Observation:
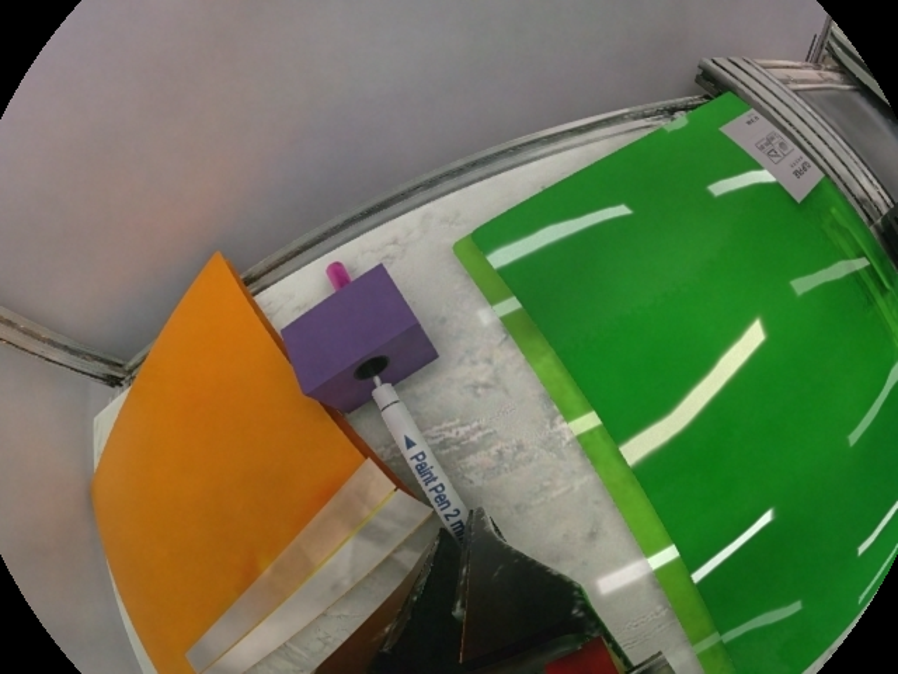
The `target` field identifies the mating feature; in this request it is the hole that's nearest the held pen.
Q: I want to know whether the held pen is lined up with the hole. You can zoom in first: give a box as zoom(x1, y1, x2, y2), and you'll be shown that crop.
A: zoom(320, 300, 470, 450)
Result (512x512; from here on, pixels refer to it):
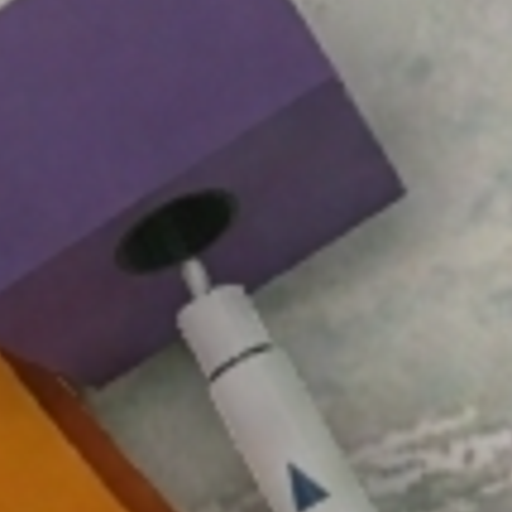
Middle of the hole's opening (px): (178, 233)
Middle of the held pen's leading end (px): (187, 261)
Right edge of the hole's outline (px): (231, 205)
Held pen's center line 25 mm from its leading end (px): (294, 460)
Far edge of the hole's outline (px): (189, 256)
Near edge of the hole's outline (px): (165, 207)
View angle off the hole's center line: 64 degrees
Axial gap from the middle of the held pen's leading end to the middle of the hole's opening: 3.6 mm
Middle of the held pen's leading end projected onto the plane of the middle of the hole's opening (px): (173, 235)
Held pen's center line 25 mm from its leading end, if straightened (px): (292, 457)

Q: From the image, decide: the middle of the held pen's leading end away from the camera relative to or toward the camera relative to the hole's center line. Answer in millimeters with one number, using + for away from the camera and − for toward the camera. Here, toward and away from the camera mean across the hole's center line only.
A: -0.1

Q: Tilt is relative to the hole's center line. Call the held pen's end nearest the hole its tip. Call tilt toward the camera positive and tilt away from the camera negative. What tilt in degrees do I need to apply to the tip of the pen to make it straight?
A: -5°

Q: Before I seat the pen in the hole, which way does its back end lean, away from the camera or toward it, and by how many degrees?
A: Away from the camera, by 5 degrees.
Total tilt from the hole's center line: 5 degrees
